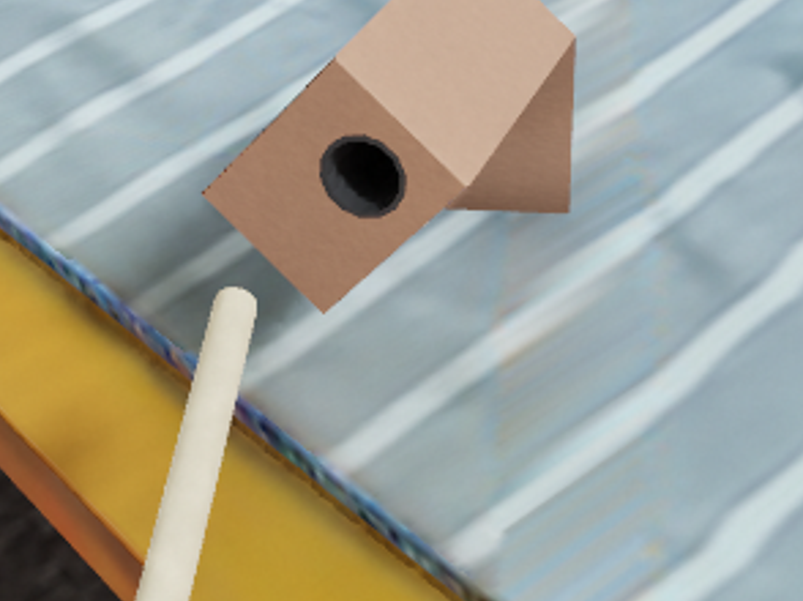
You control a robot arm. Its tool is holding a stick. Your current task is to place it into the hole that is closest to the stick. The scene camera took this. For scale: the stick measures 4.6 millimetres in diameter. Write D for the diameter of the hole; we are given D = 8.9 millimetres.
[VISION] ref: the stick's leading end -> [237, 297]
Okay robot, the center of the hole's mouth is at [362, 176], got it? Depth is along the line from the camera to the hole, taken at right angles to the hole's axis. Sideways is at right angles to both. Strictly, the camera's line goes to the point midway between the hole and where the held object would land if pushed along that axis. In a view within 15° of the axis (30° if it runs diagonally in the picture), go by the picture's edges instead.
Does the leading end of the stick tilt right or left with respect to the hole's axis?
Left

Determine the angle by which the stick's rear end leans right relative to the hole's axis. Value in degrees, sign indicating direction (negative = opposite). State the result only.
18

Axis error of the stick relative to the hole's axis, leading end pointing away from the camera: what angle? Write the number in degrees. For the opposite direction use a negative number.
-2

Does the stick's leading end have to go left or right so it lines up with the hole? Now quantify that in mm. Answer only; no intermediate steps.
Right, 1.9 mm

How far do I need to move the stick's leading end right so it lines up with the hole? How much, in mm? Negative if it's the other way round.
1.9

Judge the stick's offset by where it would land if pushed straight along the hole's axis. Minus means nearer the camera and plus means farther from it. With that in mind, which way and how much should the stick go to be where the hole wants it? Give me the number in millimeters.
-9.7 mm
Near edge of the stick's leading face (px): [248, 284]
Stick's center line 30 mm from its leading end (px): [184, 512]
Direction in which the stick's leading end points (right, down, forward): [0.20, -0.58, 0.79]
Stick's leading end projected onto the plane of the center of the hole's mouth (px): [303, 220]
